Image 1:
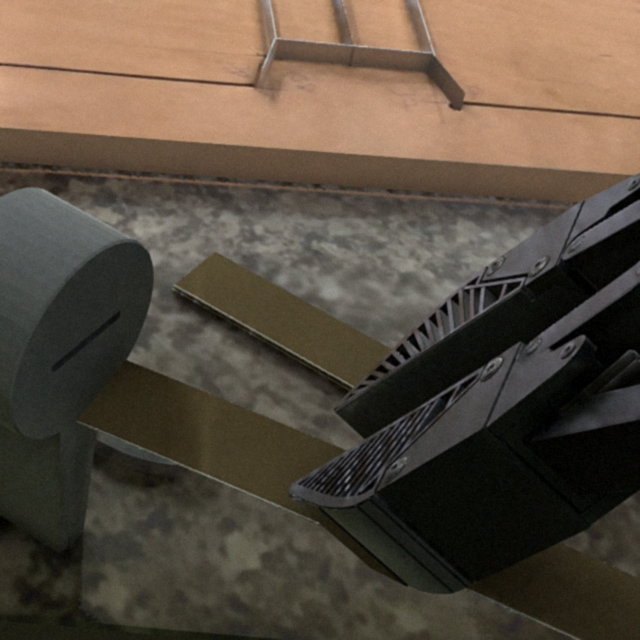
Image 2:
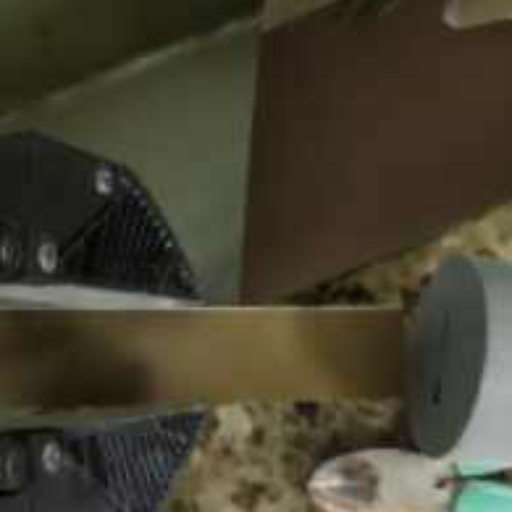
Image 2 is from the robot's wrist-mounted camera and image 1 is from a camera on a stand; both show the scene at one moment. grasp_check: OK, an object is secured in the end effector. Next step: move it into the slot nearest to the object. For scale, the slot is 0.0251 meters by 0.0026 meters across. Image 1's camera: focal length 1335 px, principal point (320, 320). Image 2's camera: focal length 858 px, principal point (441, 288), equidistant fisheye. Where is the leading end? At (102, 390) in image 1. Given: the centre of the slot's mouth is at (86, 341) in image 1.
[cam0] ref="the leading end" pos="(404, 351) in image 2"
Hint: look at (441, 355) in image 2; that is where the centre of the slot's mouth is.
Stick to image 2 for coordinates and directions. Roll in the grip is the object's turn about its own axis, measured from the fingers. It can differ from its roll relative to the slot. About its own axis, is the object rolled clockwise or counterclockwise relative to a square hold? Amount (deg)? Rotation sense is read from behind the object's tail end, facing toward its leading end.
clockwise, 1°
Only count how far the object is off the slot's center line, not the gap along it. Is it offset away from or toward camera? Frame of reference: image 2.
Away
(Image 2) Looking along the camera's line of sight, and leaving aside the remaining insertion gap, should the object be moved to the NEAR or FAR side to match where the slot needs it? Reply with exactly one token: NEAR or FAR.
NEAR
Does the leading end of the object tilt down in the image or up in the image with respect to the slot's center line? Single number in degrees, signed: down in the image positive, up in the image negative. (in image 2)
-9
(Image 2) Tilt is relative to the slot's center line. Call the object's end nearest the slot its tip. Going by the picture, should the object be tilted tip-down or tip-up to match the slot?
tip-down
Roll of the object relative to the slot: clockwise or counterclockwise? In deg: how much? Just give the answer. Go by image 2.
0°
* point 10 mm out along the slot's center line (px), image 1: (121, 361)
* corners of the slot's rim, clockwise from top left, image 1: (52, 366), (120, 309), (119, 317), (51, 374)
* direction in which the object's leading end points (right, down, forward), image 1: [-0.91, -0.37, 0.18]
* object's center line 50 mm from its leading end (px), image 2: (213, 355)
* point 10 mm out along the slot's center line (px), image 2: (404, 350)
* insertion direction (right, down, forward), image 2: [0.92, 0.16, 0.36]
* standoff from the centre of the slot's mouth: 5 mm
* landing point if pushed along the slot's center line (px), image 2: (423, 354)
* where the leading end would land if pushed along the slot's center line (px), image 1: (83, 379)
